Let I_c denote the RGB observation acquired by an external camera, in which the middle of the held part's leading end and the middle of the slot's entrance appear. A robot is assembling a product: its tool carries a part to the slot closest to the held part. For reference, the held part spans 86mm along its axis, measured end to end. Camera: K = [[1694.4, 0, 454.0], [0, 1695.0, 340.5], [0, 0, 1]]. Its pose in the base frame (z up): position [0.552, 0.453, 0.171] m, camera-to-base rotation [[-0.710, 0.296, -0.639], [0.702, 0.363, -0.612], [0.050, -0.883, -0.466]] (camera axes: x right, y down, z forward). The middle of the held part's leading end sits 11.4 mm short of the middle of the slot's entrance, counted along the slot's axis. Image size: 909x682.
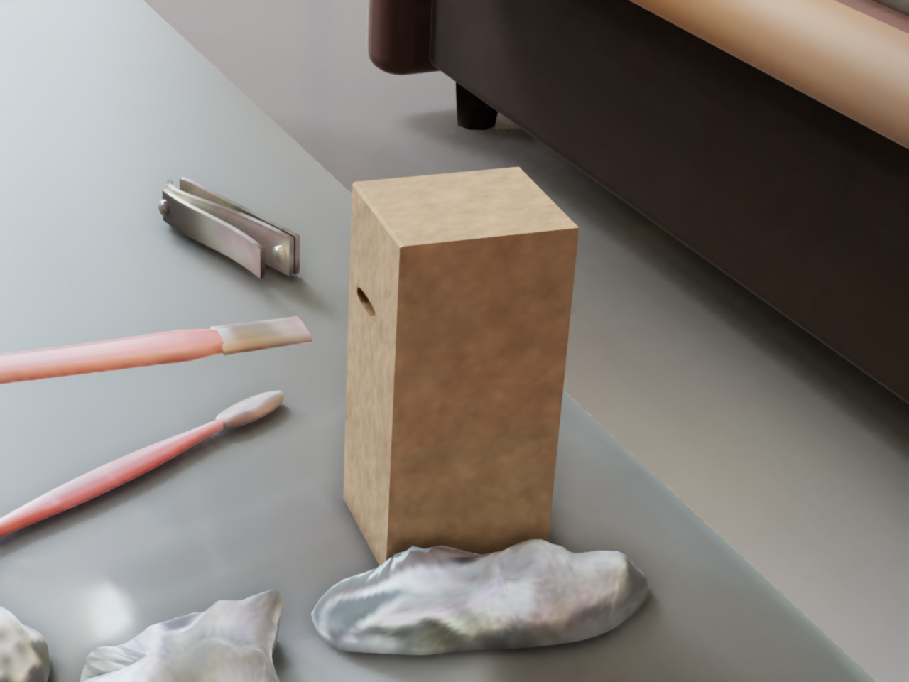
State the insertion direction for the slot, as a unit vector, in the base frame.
[-0.91, 0.42, 0.00]
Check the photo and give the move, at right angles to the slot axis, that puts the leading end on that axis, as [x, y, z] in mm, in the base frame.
[-1.4, -3.0, 1.7]
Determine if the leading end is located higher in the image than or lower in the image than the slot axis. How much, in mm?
Lower, 3.1 mm
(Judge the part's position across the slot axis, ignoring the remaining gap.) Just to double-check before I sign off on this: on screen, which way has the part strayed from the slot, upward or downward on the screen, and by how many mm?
Downward, 3.1 mm
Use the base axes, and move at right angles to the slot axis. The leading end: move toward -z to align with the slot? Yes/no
No
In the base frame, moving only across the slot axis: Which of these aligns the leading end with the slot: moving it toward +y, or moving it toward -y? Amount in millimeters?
-y, 3.0 mm
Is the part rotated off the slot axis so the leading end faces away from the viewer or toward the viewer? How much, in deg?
Away, 1°
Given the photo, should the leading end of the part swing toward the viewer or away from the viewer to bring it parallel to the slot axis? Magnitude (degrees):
Toward, 1°
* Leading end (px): (304, 329)
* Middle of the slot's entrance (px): (366, 302)
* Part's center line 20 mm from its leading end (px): (183, 344)
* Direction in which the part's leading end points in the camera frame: [0.93, -0.13, 0.34]
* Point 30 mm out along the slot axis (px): (186, 323)
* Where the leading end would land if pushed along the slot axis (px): (371, 321)
